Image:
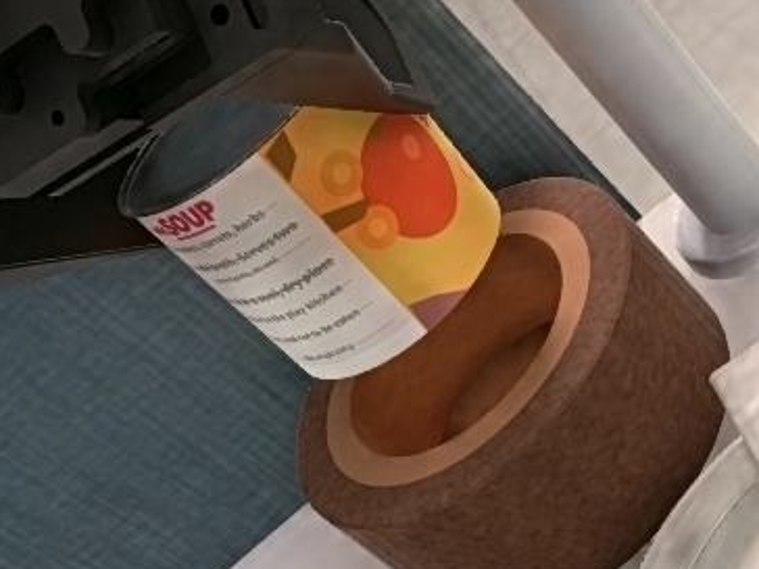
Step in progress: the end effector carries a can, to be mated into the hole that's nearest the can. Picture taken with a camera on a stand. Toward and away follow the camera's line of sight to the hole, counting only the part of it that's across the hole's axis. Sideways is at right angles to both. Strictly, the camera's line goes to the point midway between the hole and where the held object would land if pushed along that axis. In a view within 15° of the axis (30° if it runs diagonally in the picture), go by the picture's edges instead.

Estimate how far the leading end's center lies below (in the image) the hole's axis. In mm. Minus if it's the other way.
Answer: -2

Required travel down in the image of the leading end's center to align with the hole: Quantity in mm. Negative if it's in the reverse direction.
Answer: +2

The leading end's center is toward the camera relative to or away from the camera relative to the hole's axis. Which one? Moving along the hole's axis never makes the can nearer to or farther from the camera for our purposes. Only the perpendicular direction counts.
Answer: Toward
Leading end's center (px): [396, 279]
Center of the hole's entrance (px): [452, 340]
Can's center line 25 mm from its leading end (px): [326, 204]
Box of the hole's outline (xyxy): [349, 233, 561, 457]
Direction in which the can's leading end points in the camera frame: [0.57, 0.65, 0.50]
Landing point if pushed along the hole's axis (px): [461, 338]
